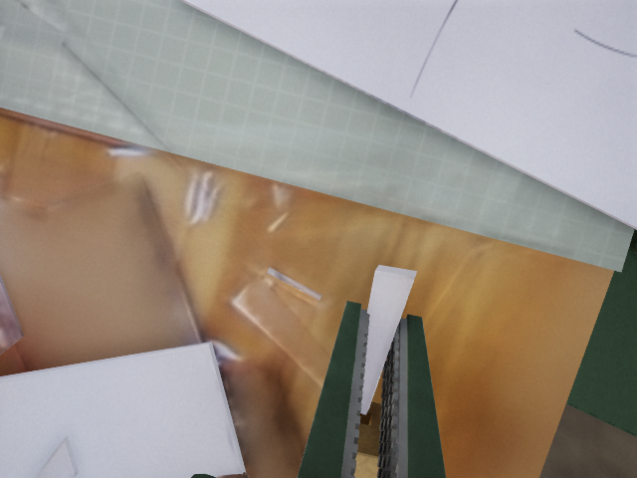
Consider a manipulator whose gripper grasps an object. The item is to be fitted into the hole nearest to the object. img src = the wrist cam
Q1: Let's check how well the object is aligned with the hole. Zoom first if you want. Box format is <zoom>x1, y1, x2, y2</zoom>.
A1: <zoom>310, 320, 440, 450</zoom>
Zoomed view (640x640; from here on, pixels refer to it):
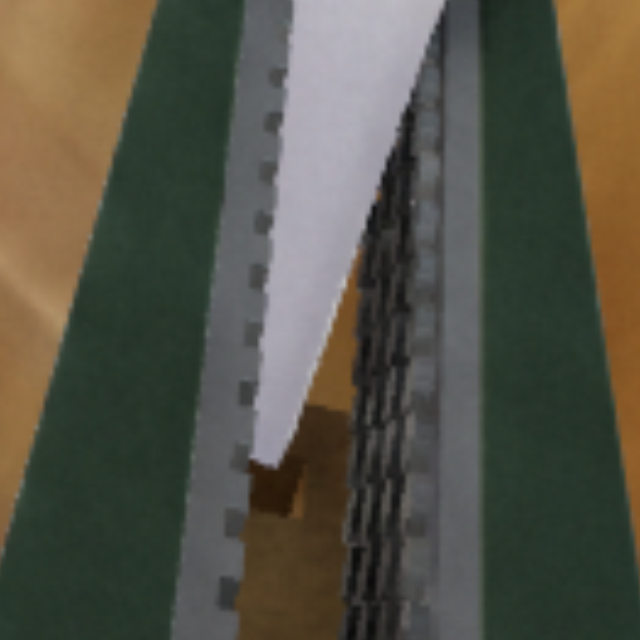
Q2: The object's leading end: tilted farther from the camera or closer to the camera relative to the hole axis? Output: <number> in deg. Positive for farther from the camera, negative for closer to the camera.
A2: 0
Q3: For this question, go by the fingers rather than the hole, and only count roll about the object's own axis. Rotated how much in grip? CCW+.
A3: -14°
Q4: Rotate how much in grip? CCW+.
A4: +14°
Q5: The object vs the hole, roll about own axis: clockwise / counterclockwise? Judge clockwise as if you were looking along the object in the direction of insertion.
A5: clockwise
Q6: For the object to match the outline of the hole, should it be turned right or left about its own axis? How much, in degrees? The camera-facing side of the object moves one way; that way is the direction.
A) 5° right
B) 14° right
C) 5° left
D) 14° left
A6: B
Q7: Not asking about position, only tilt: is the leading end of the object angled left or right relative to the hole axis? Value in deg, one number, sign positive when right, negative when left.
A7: +1
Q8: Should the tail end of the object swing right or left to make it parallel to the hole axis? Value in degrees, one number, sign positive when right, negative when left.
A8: +1
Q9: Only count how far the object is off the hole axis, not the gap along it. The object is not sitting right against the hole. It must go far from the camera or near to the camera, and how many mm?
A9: Near to the camera, by 3 mm.
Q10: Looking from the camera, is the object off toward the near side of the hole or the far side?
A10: Far side
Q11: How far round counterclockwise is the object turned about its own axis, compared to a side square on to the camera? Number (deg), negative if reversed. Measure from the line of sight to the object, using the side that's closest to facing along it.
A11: -7
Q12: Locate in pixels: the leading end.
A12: (240, 439)
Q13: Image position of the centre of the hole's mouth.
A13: (230, 471)
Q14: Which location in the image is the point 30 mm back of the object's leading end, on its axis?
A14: (331, 93)
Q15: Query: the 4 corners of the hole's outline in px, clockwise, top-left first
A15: (159, 424), (306, 458), (303, 520), (152, 485)
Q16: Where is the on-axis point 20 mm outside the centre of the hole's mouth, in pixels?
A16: (293, 248)
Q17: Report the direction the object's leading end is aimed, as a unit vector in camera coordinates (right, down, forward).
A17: [-0.16, 0.88, 0.44]
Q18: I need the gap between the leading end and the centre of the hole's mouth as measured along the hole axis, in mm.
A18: 1 mm
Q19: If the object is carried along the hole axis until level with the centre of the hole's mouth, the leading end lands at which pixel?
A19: (238, 447)
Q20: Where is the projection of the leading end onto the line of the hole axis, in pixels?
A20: (232, 463)
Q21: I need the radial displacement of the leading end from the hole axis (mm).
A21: 3 mm
